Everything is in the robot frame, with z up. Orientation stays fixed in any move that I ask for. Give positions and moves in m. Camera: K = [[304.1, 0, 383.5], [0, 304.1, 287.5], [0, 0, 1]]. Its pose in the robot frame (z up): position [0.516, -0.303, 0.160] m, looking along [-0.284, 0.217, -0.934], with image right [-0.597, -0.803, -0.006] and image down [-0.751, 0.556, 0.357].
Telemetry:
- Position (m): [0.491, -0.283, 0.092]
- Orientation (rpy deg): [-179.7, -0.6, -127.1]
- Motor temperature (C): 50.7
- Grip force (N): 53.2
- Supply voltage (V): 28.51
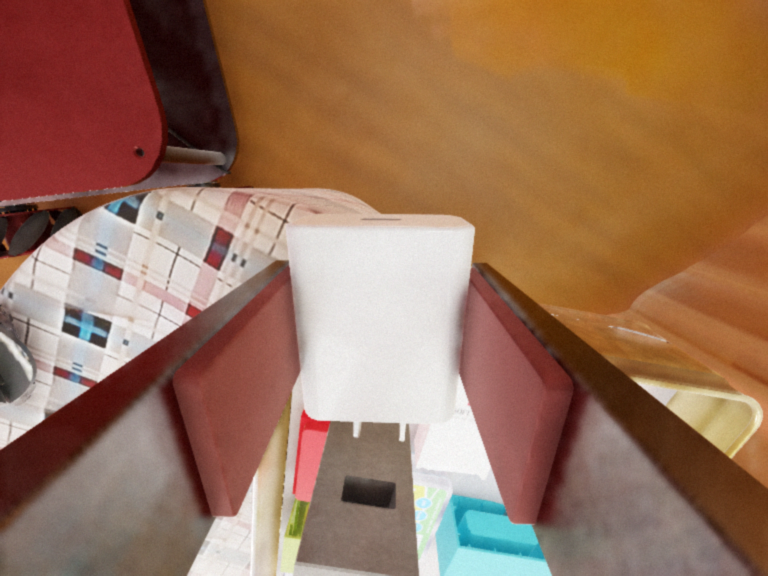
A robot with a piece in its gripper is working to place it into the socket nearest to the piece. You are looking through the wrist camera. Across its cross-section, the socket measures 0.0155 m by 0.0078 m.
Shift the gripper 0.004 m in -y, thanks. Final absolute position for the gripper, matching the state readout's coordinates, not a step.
[0.491, -0.287, 0.092]
